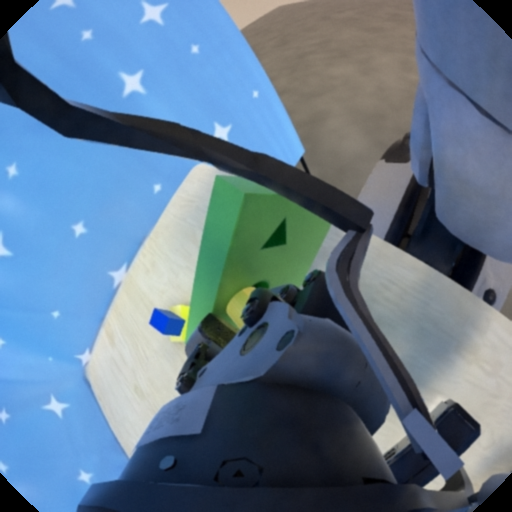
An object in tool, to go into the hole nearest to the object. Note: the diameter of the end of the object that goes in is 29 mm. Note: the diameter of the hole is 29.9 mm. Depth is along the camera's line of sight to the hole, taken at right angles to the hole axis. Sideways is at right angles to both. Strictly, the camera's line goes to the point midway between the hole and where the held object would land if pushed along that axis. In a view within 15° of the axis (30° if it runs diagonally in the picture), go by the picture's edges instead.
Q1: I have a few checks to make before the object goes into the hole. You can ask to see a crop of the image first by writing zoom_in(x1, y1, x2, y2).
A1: zoom_in(190, 240, 300, 350)
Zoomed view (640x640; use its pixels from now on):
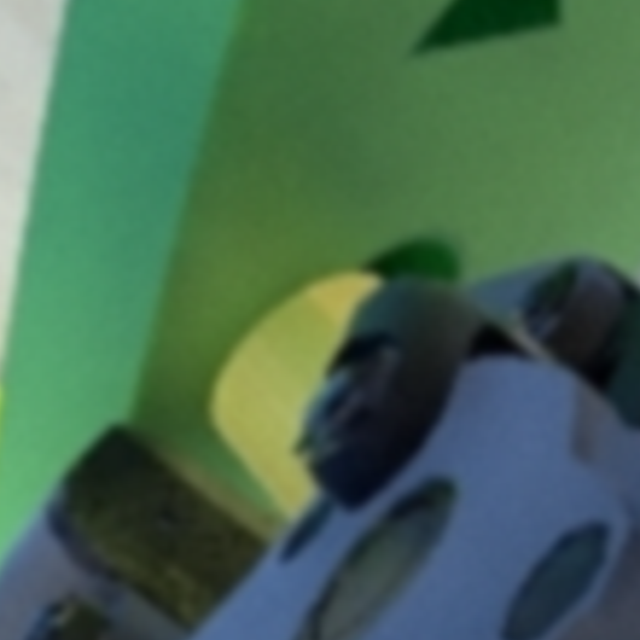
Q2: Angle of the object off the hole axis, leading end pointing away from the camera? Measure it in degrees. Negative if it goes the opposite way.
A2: +1.4
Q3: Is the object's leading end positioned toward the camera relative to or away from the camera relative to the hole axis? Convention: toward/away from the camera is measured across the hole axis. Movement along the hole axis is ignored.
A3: toward
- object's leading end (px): (304, 360)
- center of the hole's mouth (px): (374, 326)
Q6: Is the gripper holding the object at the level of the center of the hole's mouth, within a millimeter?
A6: yes
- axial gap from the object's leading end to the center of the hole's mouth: 0.7 mm
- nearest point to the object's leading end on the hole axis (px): (378, 330)
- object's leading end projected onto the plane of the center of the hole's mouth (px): (300, 356)
